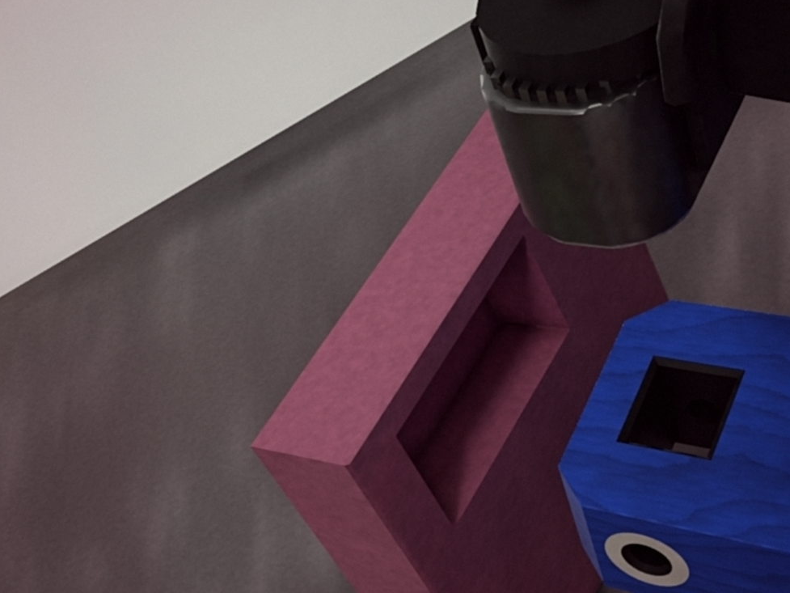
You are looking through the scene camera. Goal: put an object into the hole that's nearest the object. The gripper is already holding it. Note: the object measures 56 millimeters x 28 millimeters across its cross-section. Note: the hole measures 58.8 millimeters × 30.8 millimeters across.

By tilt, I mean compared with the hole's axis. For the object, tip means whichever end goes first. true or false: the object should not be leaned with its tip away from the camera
false

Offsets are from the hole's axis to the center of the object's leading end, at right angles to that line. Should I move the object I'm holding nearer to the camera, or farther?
I should move it nearer.

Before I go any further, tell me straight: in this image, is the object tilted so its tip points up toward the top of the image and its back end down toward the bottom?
Yes

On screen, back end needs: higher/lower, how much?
Higher, 2°

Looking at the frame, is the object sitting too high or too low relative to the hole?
Too low

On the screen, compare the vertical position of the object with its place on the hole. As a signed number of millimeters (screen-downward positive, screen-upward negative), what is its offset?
+7.8 mm
